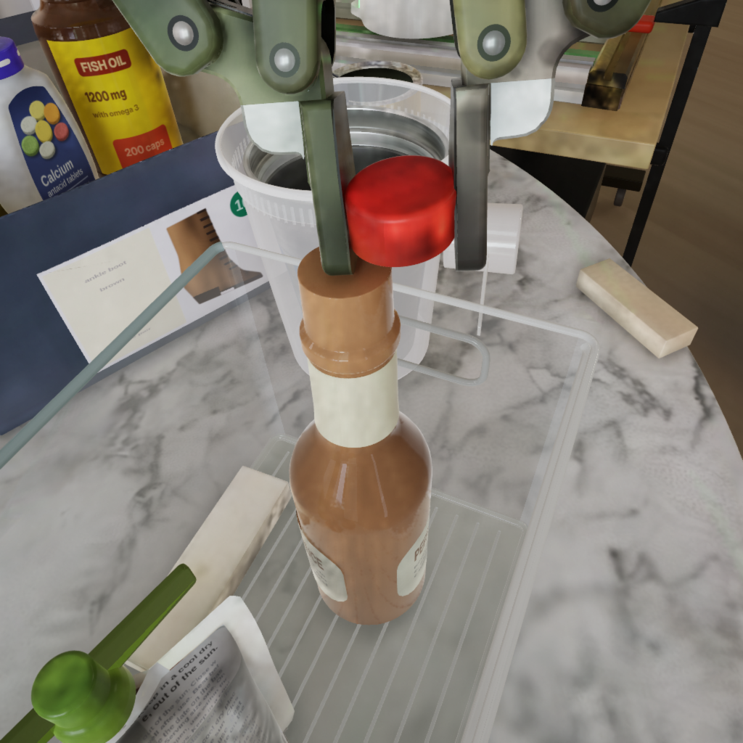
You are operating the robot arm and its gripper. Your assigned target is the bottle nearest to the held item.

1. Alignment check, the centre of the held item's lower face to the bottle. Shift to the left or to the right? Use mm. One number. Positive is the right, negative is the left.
-14.0

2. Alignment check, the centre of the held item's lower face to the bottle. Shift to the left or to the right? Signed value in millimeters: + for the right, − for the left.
-14.0

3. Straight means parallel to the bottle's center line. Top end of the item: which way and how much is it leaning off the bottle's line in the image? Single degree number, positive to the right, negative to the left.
-4.0°

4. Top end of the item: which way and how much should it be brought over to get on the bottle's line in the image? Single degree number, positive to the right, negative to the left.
4.0°

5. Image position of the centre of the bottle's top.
x=344, y=267

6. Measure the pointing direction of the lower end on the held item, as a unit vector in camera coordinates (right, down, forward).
[0.12, 0.66, 0.74]

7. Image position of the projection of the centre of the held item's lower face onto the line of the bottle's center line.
x=340, y=237

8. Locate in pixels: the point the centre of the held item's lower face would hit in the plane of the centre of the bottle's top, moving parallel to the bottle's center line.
x=403, y=262

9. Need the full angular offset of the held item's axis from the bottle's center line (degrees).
4.0°
